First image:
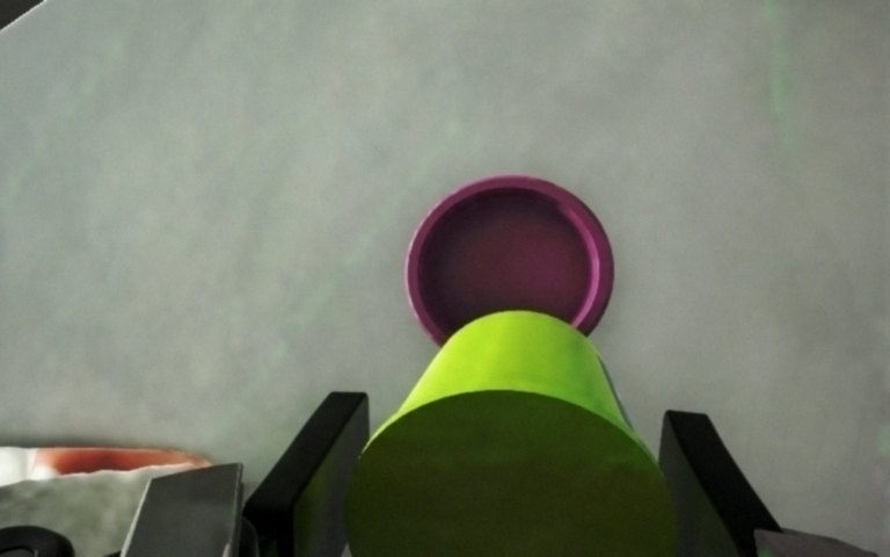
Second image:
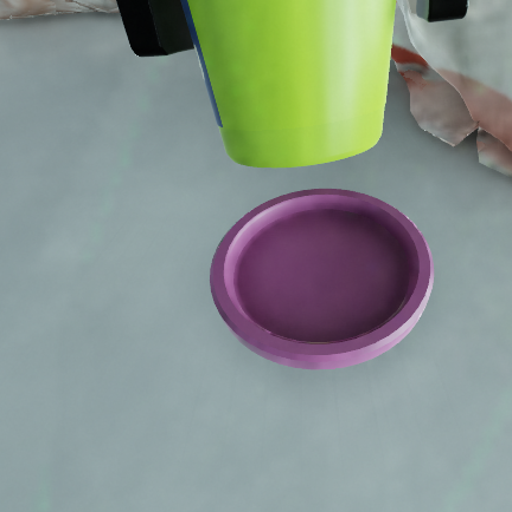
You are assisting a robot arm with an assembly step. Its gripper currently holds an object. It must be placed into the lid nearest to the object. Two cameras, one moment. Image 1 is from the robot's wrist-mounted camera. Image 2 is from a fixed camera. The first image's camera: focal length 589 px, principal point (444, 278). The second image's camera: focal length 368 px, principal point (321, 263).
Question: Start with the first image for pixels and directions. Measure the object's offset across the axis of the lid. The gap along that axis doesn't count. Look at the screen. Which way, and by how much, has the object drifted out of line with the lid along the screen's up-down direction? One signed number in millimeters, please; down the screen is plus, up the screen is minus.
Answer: +26.8 mm
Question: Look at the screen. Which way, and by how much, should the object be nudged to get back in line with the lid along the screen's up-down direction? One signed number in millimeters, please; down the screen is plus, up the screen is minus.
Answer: -26.8 mm
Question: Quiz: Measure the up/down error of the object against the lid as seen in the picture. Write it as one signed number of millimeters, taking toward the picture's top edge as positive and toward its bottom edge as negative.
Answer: -26.8 mm
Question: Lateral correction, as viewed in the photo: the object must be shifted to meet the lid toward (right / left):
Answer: Left
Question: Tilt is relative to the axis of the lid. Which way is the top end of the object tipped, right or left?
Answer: It's tipped right.
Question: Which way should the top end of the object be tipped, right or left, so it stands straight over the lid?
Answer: It should be tipped left.
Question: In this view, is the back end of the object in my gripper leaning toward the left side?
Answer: No
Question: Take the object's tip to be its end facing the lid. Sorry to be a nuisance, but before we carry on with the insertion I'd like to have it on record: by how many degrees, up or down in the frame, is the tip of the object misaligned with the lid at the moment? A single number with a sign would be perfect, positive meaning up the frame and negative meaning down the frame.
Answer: +22°
